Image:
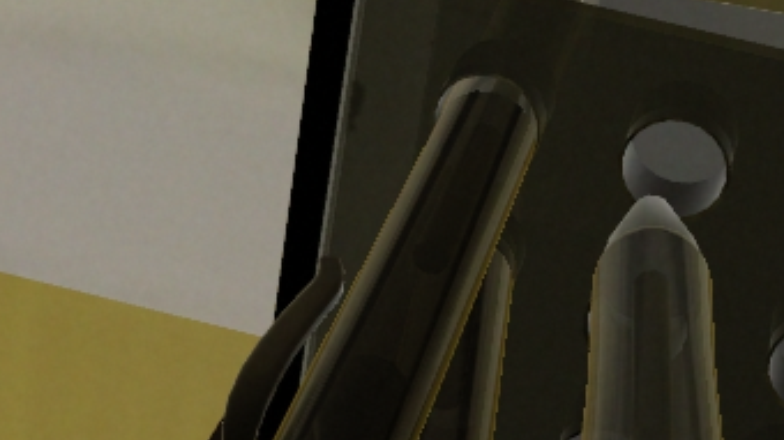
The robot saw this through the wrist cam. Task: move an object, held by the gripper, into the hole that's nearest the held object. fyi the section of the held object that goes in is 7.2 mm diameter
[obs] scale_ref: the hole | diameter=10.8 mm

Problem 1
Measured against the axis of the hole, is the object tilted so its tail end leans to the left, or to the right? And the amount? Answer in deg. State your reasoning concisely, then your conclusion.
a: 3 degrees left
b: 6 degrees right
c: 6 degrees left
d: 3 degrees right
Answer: Leading end at (651, 209)
30 mm back along its center line: (651, 353)
If it were straight, that would be at (612, 349)
The difference has a component of 38.9 px to the right
At about 12.09 px/mm, that's 38.9 / 12.09 = 3.2 mm
Its tail end leans asin(3.2 / 30) = 6° that way, so its leading end points to the left
=> b
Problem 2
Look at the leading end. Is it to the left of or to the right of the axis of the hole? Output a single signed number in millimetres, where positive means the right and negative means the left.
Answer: -1.1
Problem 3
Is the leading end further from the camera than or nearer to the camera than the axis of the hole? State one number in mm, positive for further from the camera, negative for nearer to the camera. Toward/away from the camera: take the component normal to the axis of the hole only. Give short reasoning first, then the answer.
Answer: Leading end at (651, 209), hole at (673, 170)
Gap along the axis ≈ 19.5 mm
Pushed straight in, it lands at (671, 137)
Its miss has a component of 31.8 px nearer to the camera
Scale that way ≈ 8.93 px/mm
Offset = 31.8 / 8.93 = 3.6 mm
=> -3.6
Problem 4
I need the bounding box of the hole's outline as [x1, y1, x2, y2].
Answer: [622, 121, 725, 218]
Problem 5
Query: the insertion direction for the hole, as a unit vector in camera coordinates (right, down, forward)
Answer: [0.16, -0.45, 0.88]
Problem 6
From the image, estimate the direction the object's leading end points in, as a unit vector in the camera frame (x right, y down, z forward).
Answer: [0.05, -0.46, 0.89]
